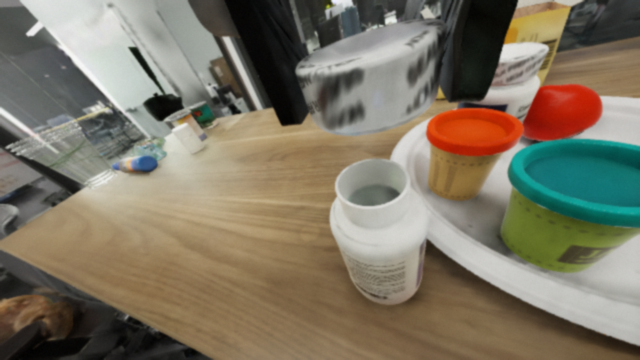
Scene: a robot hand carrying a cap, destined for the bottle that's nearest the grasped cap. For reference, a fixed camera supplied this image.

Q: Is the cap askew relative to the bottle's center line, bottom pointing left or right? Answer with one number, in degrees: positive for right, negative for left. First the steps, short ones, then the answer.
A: Bottom at (369, 105)
10 mm back along its center line: (365, 73)
If it were straight, that would be at (365, 72)
The difference has a component of 0.1 px left
At about 3.58 px/mm, that's 0.1 / 3.58 = 0.0 mm
Its back end leans asin(0.0 / 10) = 0° that way
=> 0
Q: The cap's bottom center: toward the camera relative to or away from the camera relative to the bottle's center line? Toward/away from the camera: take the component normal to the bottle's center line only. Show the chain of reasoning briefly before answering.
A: Bottom at (369, 105), bottle at (370, 180)
Gap along the axis ≈ 30.4 mm
Pushed straight on, it lands at (377, 175)
Its miss has a component of 3.8 px away from the camera
Scale that way ≈ 1.56 px/mm
Offset = 3.8 / 1.56 = 2.4 mm
=> away
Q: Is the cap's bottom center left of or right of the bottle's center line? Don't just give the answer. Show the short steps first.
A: Bottom at (369, 105), bottle at (370, 180)
Gap along the axis ≈ 30.4 mm
Pushed straight on, it lands at (377, 175)
Its miss has a component of 7.5 px right
Scale that way ≈ 2.45 px/mm
Offset = 7.5 / 2.45 = 3.1 mm
=> right
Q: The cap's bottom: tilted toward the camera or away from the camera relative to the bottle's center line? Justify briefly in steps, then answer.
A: Bottom at (369, 105)
10 mm back along its center line: (365, 73)
If it were straight, that would be at (365, 72)
The difference has a component of 0.3 px toward the camera
At about 0.87 px/mm, that's 0.3 / 0.87 = 0.3 mm
Its back end leans asin(0.3 / 10) = 2° that way, so its bottom points away from the camera
=> away
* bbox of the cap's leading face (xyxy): [314, 82, 436, 138]
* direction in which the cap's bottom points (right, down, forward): [0.28, 0.72, 0.64]
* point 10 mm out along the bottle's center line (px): (367, 161)
